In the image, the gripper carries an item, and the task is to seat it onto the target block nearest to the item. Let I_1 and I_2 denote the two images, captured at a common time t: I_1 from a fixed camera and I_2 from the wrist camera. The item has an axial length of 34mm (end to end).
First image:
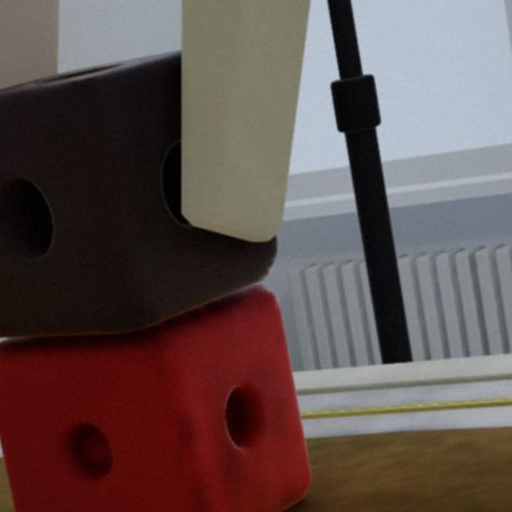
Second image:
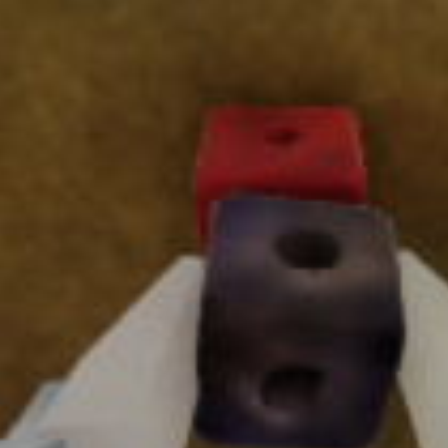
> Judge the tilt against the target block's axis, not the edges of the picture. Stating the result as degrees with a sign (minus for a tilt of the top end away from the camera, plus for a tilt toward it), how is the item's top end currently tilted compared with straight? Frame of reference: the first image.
+2°
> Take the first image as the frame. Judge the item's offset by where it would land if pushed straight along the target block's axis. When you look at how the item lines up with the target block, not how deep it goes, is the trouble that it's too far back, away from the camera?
No
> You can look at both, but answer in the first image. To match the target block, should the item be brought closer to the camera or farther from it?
Farther
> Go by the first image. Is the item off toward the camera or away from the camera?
toward the camera
